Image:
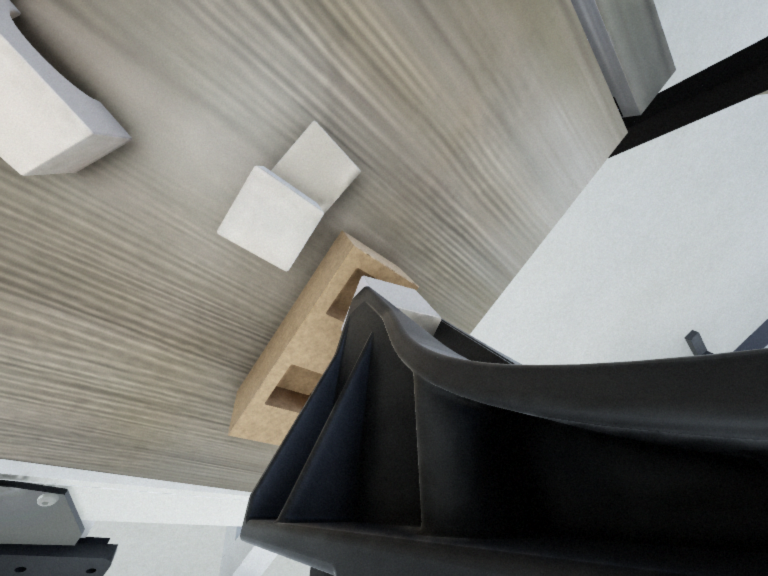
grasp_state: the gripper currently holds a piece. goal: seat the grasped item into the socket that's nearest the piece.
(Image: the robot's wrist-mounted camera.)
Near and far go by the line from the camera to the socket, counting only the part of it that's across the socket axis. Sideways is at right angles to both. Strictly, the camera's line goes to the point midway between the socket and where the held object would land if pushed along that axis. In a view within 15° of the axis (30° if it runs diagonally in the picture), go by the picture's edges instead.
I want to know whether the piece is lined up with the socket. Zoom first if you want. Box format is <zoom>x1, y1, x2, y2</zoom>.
<zoom>290, 210, 440, 360</zoom>
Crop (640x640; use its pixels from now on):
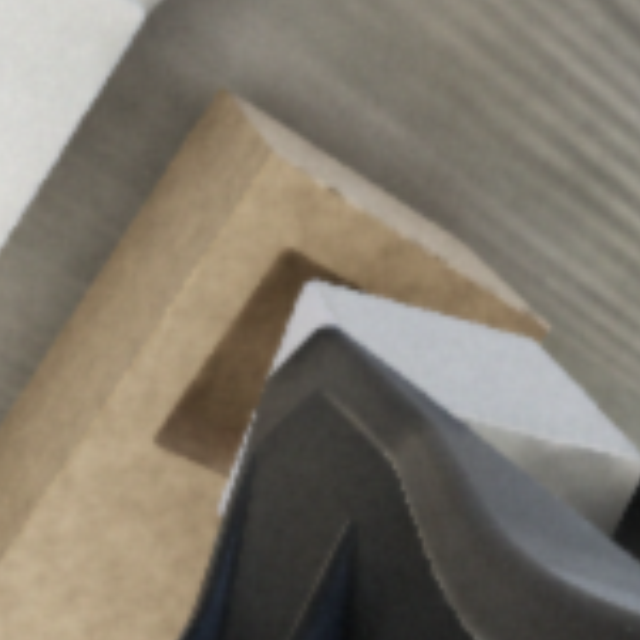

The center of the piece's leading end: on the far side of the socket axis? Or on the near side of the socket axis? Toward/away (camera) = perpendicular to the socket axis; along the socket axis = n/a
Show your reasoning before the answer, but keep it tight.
Leading end at [379, 424], socket at [314, 396]
Gap along the axis ≈ 17.9 mm
Pushed straight in, it lands at [338, 359]
Its miss has a component of 19.0 px to the near side
Scale that way ≈ 6.85 px/mm
Offset = 19.0 / 6.85 = 2.8 mm
Final answer: near side

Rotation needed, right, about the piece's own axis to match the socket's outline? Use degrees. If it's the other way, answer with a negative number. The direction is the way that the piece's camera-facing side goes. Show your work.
Across its leading end, its midline runs from [333, 533] to [427, 308]
Matched to the socket, that would run from [306, 525] to [454, 320]
So it's rolled about 14° left
Final answer: 14

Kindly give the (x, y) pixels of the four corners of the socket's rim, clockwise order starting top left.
[285, 242], [470, 352], [340, 531], [150, 442]

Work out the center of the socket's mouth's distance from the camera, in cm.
15.4 cm

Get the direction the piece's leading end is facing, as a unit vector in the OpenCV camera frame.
[-0.28, -0.39, 0.87]

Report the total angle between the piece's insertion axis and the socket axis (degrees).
1
